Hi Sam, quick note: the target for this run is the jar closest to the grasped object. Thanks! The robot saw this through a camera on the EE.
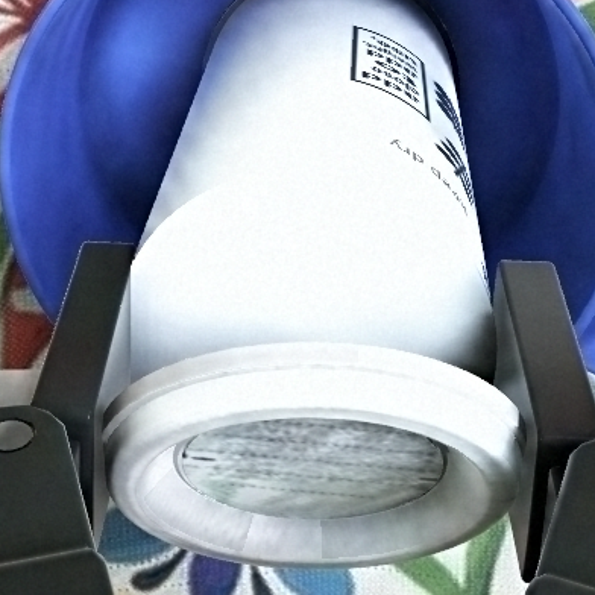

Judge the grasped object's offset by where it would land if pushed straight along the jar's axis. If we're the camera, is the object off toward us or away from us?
away from us

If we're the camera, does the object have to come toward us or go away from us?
toward us

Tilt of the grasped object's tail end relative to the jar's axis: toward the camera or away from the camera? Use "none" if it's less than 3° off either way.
away

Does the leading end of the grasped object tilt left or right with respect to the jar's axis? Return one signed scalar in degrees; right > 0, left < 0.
-5

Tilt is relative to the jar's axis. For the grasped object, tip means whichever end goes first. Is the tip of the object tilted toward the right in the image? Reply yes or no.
no

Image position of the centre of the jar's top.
(303, 348)

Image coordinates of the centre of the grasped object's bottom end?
(311, 445)

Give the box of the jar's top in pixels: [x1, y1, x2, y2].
[114, 171, 497, 514]

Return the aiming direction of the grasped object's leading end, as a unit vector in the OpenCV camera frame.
[0.02, -0.75, 0.67]

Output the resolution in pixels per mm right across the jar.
7.8

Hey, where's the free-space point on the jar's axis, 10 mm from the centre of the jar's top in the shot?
(300, 390)

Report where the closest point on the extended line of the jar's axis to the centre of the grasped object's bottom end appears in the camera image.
(297, 420)

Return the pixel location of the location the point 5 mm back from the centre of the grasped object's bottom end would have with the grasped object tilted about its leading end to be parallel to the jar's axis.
(310, 471)

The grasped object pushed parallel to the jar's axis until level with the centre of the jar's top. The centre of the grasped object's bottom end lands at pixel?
(316, 371)
